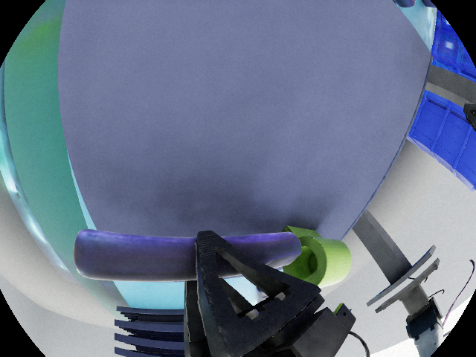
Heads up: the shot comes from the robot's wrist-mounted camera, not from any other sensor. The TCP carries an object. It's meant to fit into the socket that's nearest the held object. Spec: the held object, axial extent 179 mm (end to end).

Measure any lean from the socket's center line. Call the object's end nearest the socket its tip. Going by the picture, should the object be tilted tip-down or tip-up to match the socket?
tip-down
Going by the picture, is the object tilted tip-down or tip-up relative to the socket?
tip-up
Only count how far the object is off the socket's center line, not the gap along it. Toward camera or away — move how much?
14.7 mm toward the camera.
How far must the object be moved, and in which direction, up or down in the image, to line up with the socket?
15.9 mm down
